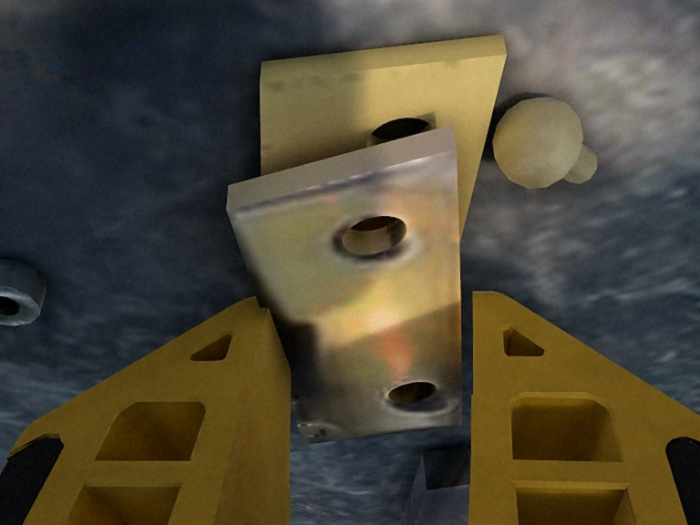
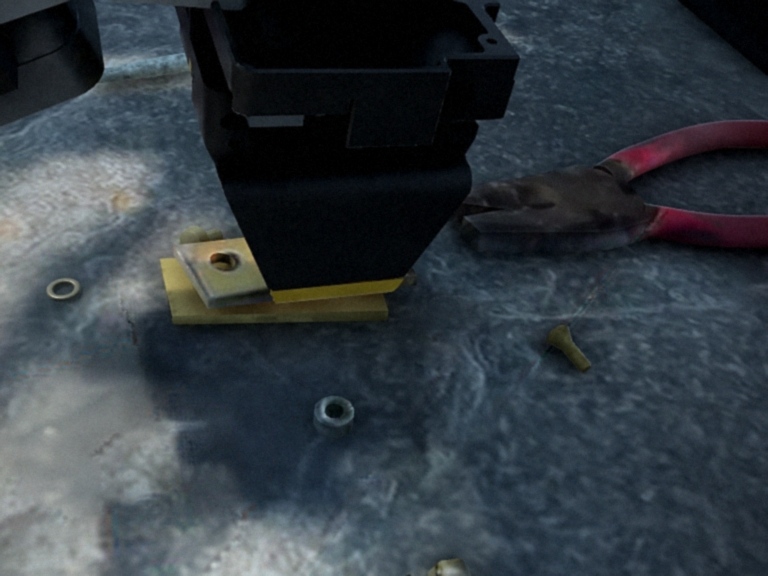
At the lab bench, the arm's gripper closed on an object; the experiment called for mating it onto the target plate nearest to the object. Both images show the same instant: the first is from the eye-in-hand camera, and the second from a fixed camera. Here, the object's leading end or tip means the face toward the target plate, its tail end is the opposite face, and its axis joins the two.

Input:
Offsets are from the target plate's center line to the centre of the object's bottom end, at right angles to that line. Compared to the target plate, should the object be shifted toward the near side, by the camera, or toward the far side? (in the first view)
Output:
Toward the near side, 7.2 mm.
